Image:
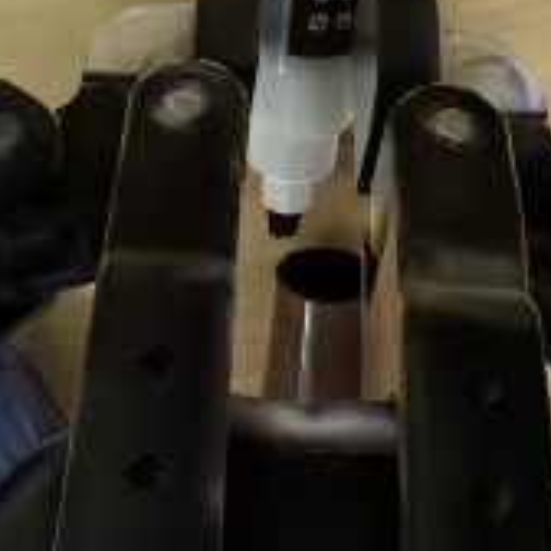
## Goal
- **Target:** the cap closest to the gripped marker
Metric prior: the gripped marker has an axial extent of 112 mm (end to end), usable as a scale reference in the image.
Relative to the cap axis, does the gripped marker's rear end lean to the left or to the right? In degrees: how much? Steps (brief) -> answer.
Leading end at [283, 240]
30 mm back along its center line: [304, 50]
If it were straight, that would be at [292, 45]
The difference has a component of 12.6 px to the right
At about 7.31 px/mm, that's 12.6 / 7.31 = 1.7 mm
Its rear end leans asin(1.7 / 30) = 3° that way, so its leading end points to the left
Final answer: 3 degrees right
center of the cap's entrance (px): [327, 273]
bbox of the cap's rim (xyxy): [279, 247, 375, 301]
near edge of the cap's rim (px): [326, 301]
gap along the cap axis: 4.8 mm
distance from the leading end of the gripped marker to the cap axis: 6.5 mm
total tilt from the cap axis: 4 degrees
